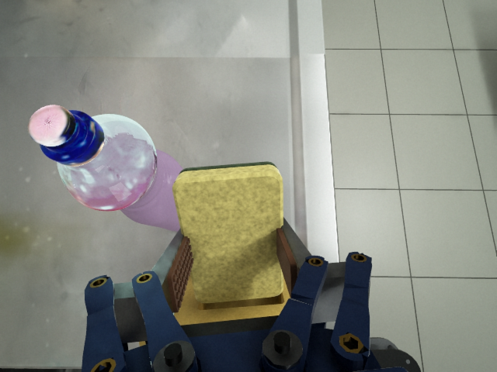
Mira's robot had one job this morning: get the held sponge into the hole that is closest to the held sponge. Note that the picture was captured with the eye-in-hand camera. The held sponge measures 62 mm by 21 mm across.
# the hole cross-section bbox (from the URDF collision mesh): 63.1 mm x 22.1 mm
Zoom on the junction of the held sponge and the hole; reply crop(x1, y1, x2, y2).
crop(130, 120, 370, 360)
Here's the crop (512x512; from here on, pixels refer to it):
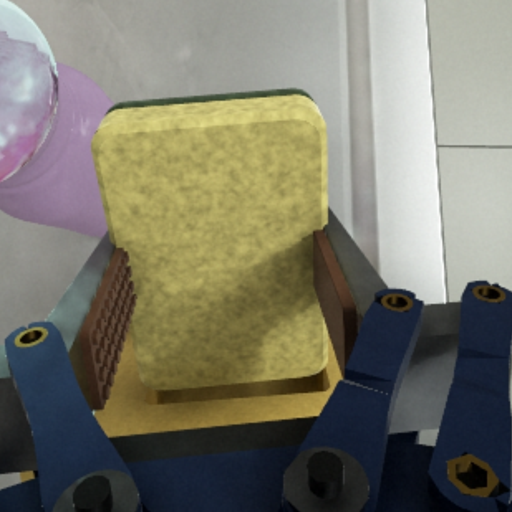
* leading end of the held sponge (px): (235, 362)
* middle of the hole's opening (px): (237, 376)
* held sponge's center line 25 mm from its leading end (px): (229, 307)
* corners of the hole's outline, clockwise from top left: (154, 363), (321, 350), (331, 391), (143, 405)
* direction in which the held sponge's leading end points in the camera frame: [0.06, 0.91, 0.41]
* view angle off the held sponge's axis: 43°
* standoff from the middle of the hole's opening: 7.3 mm
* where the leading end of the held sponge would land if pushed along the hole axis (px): (236, 380)
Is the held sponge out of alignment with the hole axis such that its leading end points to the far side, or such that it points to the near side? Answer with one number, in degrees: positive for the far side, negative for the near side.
12
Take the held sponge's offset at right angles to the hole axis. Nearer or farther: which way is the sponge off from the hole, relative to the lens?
Nearer
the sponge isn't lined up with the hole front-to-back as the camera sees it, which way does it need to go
back, away from the camera
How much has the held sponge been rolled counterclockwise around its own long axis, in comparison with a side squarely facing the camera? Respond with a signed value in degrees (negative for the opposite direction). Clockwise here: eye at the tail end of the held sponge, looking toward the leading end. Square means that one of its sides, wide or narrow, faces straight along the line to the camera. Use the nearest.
-3
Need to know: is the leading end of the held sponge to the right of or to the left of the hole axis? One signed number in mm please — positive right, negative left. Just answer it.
-0.5
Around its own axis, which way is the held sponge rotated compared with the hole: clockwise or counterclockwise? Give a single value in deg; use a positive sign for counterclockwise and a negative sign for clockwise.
1
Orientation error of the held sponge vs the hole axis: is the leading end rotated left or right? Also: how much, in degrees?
1° right
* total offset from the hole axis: 2.2 mm
